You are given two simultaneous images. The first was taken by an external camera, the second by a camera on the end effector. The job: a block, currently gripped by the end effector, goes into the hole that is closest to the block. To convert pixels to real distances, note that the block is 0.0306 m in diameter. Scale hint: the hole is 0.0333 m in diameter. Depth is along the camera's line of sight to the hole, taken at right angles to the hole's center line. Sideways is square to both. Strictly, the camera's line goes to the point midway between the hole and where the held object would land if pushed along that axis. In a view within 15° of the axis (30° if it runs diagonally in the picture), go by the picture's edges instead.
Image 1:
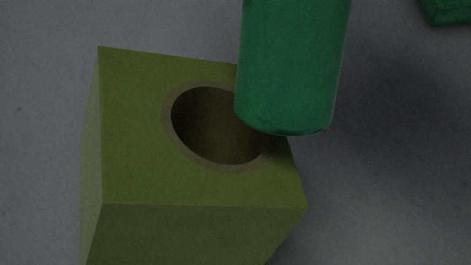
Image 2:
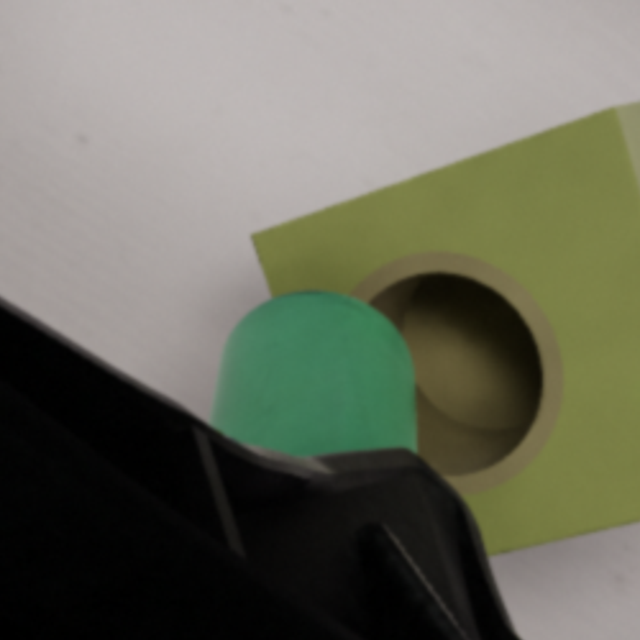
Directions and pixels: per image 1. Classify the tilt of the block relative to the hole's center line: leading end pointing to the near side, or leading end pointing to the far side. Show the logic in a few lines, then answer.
If it were straight, the block would be seen about 50° from end-on
It's seen about 66° from end-on
Its tail end leans 66 - 50 = 16° to the far side, so its leading end points to the near side
=> Near side
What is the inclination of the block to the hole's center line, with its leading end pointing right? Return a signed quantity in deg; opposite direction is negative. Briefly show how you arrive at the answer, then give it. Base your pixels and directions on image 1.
Leading end at (281,116)
30 mm back along its center line: (294,19)
If it were straight, that would be at (325,42)
The difference has a component of 38.1 px left
At about 3.64 px/mm, that's 38.1 / 3.64 = 10.5 mm
Its tail end leans asin(10.5 / 30) = 20° that way, so its leading end points right
=> 20
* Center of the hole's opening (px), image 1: (220,123)
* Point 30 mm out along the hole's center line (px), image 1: (252,55)
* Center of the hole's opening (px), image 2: (441,376)
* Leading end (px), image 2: (316,373)
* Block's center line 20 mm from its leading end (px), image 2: (311,445)
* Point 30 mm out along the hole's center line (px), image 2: (384,417)
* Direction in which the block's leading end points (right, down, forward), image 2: [0.04, -0.57, 0.82]
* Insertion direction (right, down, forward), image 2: [0.35, -0.25, 0.90]
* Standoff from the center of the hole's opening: 13.9 mm
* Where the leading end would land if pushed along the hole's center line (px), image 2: (346,356)
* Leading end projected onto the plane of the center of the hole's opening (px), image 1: (265,144)
